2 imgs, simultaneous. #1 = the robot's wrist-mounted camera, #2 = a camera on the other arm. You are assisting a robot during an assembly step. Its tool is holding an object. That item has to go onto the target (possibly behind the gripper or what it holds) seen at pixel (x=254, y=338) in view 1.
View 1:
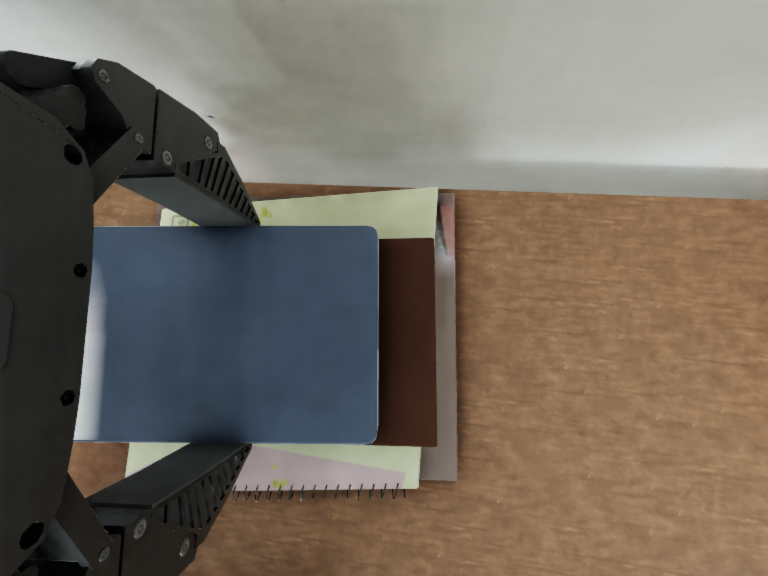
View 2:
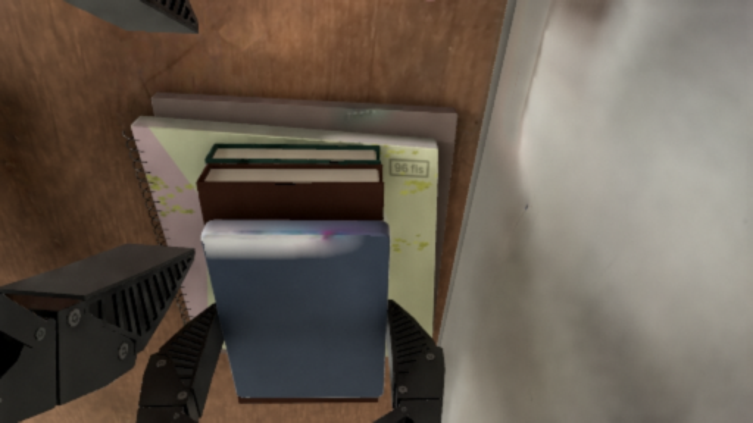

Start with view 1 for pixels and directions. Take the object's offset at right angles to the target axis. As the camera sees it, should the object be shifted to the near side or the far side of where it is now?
the near side
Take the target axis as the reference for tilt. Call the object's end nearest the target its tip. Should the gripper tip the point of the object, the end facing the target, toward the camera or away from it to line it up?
Toward the camera
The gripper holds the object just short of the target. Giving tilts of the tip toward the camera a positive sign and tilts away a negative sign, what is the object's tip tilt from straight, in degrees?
-4°
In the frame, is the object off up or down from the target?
up
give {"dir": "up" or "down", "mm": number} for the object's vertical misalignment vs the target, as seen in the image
{"dir": "up", "mm": 5.0}
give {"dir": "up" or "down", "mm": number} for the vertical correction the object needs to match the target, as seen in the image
{"dir": "down", "mm": 5.0}
